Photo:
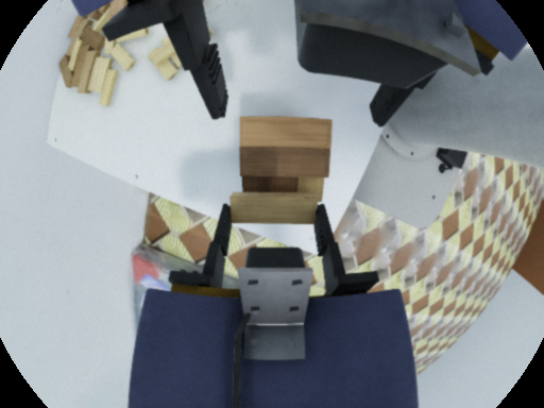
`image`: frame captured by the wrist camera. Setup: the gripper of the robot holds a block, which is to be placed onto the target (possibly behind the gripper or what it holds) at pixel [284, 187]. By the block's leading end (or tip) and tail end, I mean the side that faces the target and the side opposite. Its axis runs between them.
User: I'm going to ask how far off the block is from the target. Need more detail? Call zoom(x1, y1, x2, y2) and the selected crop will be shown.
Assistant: zoom(200, 160, 320, 280)
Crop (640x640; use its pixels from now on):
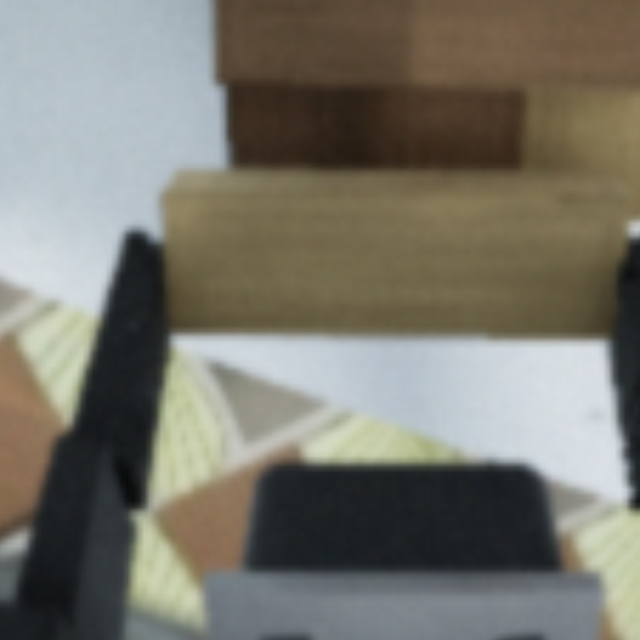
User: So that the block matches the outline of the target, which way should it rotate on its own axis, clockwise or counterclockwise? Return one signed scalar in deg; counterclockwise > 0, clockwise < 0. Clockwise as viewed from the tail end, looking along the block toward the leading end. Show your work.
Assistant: Across its leading end, its midline runs from (178, 236) to (610, 240)
Matched to the target, that would run from (178, 233) to (609, 243)
So it's rolled about 1° counterclockwise
So: -1
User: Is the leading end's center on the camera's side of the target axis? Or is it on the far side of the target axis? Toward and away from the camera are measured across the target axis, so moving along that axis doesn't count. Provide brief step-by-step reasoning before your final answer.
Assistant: Leading end at (394, 238), target at (449, 142)
Gap along the axis ≈ 2.7 mm
Pushed straight on, it lands at (394, 232)
Its miss has a component of 81.2 px away from the camera
Scale that way ≈ 6.27 px/mm
Offset = 81.2 / 6.27 = 13.0 mm
So: far side
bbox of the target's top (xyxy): [373, 66, 527, 216]
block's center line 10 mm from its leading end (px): (395, 261)
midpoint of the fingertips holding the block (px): (395, 270)
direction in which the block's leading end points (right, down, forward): [0.00, -0.33, 0.95]
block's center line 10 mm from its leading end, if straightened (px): (396, 261)
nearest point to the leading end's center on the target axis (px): (450, 147)
